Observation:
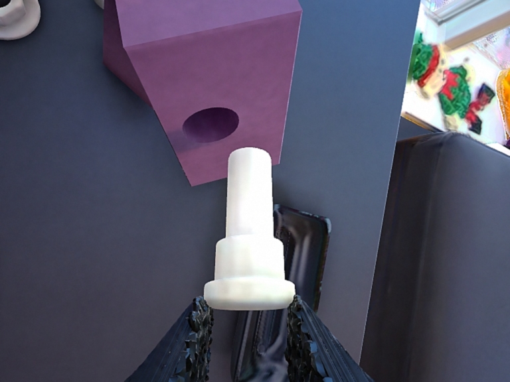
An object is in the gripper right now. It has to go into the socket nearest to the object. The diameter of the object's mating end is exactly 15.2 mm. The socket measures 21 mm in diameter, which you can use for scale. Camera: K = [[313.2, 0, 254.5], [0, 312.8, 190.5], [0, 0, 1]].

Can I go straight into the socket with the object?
Not yet. Tilt the object's tail end 15° to the right and 4° away from the viewer, pivoting on its leading end. Shift the object 10 mm to the left and 3 mm toward the viewer. Then slide it straight in.
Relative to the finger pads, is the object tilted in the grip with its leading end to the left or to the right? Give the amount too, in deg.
1° left
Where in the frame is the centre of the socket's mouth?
(211, 126)
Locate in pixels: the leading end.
(249, 157)
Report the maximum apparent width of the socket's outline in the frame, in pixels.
58
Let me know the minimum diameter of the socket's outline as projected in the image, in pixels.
34
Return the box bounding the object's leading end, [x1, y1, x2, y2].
[228, 145, 270, 167]
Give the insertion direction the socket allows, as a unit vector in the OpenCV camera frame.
[-0.28, -0.89, 0.37]
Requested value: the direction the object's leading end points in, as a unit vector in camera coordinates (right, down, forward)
[-0.01, -0.90, 0.43]
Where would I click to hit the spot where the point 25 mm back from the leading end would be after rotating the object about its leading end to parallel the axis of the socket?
(270, 221)
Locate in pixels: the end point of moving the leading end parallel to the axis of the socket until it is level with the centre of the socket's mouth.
(238, 123)
